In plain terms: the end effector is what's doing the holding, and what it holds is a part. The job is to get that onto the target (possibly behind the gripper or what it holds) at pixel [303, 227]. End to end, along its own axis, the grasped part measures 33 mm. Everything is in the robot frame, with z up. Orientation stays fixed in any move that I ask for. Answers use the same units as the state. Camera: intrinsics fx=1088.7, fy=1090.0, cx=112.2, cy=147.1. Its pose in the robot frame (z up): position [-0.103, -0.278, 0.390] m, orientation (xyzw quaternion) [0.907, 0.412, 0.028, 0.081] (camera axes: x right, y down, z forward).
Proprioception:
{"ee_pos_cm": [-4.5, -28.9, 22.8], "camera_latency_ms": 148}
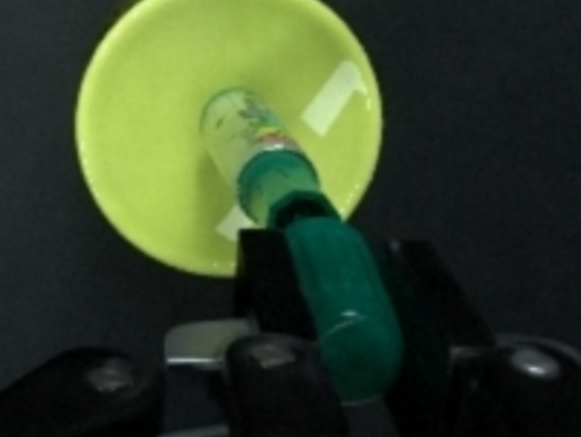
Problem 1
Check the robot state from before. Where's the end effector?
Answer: [-4.5, -28.9, 22.8]
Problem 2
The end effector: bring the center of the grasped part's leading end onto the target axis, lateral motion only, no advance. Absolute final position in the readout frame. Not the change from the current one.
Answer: [-5.0, -28.7, 22.8]
